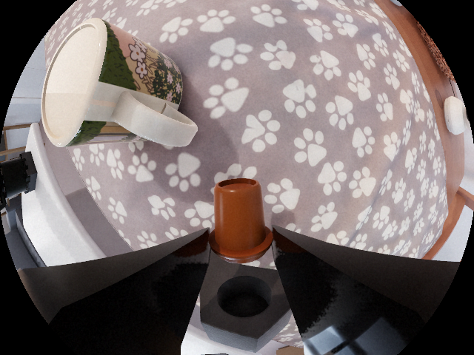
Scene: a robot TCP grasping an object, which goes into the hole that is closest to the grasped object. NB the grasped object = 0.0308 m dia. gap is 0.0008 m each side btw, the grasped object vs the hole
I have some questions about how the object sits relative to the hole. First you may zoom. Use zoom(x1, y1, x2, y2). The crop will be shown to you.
zoom(160, 100, 380, 320)
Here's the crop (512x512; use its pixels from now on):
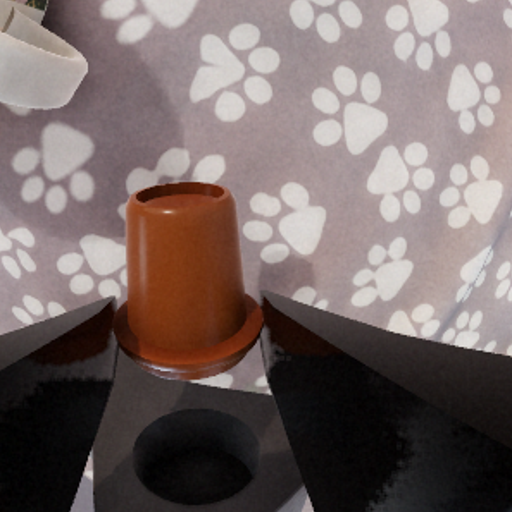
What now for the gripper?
Move the object 5 mm closer to the camera. Then push it straight in.
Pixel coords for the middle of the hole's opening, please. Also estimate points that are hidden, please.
(196, 452)
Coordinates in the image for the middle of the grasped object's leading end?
(189, 340)
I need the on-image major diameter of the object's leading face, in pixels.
127
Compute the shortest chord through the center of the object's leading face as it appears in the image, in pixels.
74
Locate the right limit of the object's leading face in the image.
(251, 335)
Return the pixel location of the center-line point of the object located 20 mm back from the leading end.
(183, 256)
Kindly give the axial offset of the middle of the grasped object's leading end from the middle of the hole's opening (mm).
34
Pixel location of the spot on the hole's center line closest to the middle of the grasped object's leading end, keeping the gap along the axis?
(191, 355)
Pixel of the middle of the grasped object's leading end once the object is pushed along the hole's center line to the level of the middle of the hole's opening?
(193, 438)
